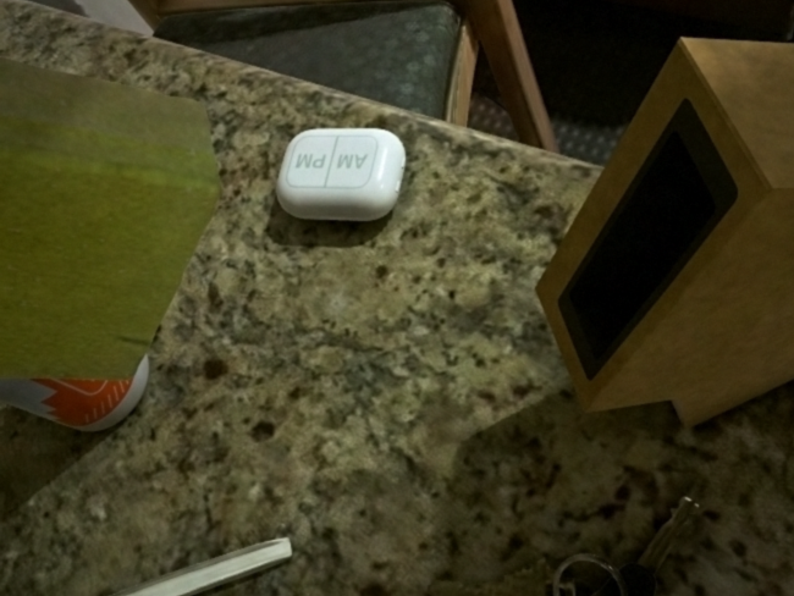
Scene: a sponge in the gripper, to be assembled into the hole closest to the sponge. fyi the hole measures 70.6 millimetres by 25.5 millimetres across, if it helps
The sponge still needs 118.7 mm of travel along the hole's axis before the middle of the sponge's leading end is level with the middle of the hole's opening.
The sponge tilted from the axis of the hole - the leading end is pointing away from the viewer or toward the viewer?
away
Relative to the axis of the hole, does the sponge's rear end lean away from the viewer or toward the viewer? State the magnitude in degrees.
13 deg toward
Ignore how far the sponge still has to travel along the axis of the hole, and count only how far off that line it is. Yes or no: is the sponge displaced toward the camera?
Yes
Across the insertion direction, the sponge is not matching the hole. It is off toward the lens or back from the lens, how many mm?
Toward the lens, 6.6 mm.
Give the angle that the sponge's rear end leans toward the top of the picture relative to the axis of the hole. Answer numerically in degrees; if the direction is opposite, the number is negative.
9
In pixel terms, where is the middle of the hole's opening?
(632, 257)
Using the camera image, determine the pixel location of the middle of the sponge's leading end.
(170, 257)
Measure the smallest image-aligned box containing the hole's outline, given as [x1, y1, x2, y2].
[567, 128, 719, 364]
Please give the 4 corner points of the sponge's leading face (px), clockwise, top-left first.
(210, 103), (229, 191), (137, 383), (127, 305)
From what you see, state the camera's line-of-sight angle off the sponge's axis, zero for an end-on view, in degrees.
74
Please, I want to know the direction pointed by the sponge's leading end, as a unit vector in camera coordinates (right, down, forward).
[0.80, 0.04, 0.59]
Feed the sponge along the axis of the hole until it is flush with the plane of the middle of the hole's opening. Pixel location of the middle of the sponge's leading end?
(645, 231)
